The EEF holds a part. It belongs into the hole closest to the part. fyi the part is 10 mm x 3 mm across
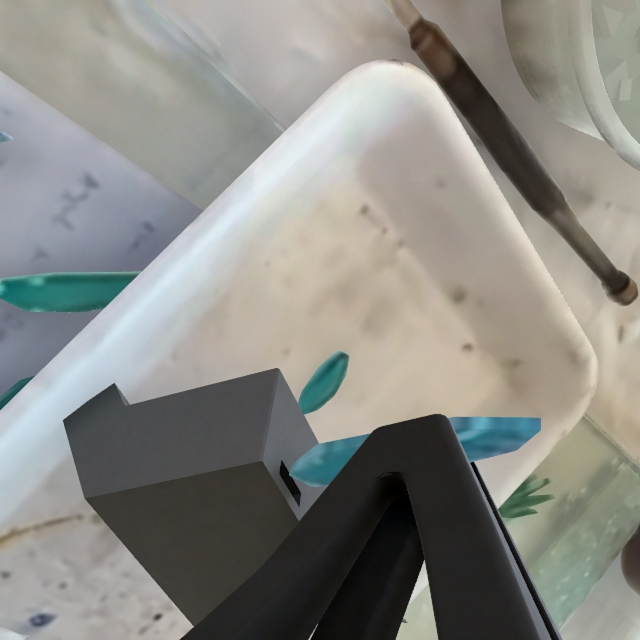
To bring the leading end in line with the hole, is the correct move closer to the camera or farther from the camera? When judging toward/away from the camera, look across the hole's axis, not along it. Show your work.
Leading end at (292, 472), hole at (290, 483)
Gap along the axis ≈ 1.8 mm
Pushed straight in, it lands at (284, 473)
Its miss has a component of 4.0 px closer to the camera
Scale that way ≈ 1.75 px/mm
Offset = 4.0 / 1.75 = 2.3 mm
Answer: farther
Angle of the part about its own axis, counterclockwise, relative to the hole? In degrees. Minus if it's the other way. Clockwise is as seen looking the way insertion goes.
-1
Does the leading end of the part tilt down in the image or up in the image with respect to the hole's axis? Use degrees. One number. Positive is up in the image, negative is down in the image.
1
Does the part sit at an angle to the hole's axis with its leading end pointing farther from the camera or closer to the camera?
farther
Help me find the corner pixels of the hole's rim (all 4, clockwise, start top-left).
(281, 459), (301, 492), (299, 507), (279, 473)
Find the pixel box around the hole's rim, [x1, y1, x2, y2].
[279, 459, 301, 507]
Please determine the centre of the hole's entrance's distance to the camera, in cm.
14.6 cm
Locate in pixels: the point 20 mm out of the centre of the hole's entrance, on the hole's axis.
(382, 465)
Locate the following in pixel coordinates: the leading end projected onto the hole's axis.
(298, 482)
